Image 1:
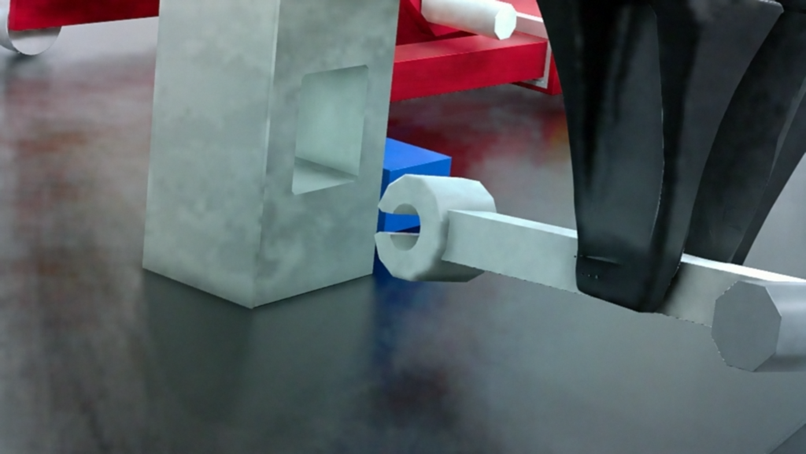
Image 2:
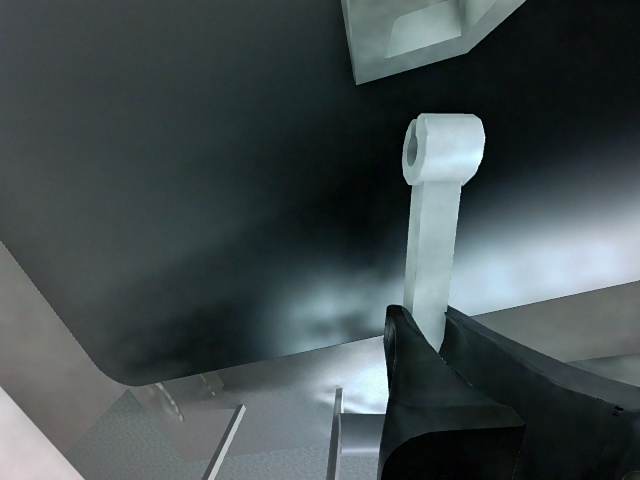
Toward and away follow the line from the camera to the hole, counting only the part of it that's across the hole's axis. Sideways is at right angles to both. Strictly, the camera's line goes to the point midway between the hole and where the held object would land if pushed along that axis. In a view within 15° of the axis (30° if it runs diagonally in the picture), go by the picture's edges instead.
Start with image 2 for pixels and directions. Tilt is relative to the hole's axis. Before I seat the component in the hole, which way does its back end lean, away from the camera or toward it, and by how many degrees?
Toward the camera, by 11.1 degrees.
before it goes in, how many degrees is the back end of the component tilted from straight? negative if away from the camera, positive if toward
+11.1°
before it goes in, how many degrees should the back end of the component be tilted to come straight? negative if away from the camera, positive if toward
-11.1°
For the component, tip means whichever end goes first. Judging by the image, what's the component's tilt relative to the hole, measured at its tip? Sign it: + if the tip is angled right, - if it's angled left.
9.7°
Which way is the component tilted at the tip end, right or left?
Right
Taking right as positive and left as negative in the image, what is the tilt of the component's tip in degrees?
9.7°
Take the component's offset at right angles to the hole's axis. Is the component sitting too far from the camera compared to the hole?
Yes
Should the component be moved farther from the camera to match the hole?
No
